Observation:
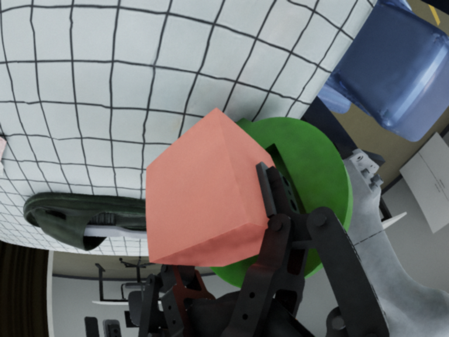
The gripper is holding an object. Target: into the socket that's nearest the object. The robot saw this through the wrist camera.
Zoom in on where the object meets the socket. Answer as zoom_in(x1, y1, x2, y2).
zoom_in(130, 87, 380, 337)
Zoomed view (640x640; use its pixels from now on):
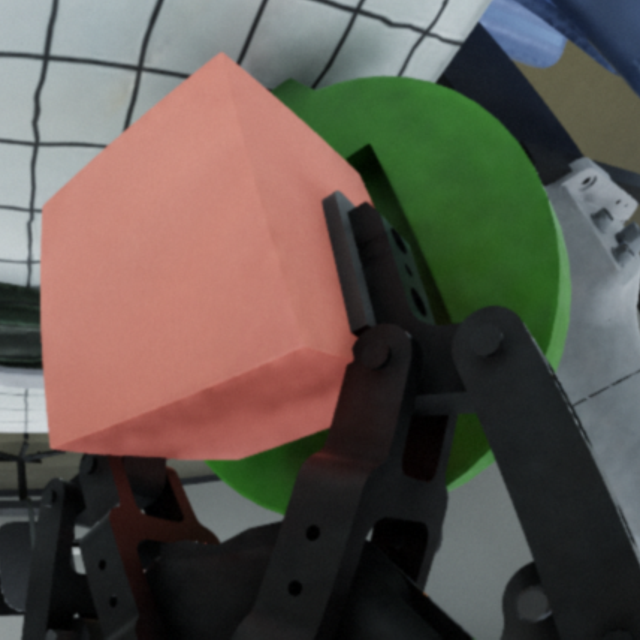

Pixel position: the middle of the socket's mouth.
(318, 281)

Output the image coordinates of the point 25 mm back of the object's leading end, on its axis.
(252, 300)

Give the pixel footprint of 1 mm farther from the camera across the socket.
2.4

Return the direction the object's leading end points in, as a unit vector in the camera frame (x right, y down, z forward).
[0.62, 0.35, 0.70]

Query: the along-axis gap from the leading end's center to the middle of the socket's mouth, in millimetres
13.7

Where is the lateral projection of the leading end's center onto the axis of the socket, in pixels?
(295, 270)

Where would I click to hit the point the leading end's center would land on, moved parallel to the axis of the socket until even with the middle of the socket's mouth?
(326, 326)

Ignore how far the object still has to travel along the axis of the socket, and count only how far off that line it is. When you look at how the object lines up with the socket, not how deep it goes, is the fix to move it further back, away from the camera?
Yes

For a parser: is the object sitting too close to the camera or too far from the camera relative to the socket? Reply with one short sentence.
It is too close to the camera.
